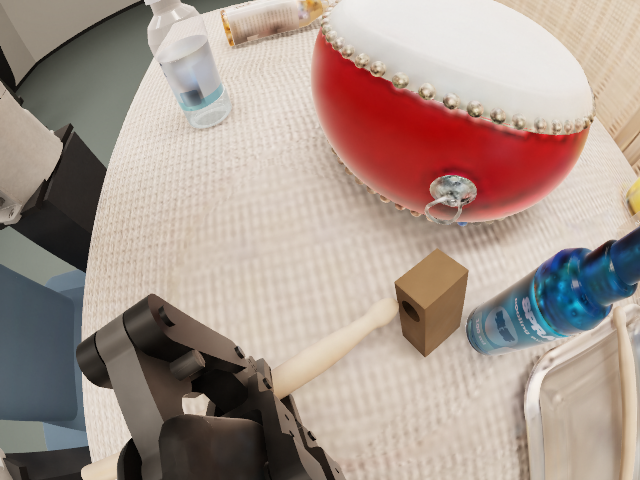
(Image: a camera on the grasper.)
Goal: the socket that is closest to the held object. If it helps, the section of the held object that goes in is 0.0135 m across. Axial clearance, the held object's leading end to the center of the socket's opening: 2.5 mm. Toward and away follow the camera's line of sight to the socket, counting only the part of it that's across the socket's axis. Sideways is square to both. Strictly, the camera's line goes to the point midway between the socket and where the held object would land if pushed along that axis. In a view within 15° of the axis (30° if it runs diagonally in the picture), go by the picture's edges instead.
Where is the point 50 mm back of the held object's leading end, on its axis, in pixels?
(320, 356)
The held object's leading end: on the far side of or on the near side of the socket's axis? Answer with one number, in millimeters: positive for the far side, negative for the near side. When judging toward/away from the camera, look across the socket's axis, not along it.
+2
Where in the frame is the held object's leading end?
(396, 301)
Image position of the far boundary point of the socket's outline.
(407, 313)
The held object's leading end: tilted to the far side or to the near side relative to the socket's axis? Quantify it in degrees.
far side, 0.6 degrees
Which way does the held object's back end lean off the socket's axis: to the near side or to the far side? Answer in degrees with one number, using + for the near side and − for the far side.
+0.6
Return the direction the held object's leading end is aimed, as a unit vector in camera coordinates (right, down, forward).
[0.82, -0.53, 0.22]
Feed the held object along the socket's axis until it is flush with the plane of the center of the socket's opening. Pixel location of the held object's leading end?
(399, 299)
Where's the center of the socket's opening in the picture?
(410, 311)
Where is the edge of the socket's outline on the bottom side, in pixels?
(418, 321)
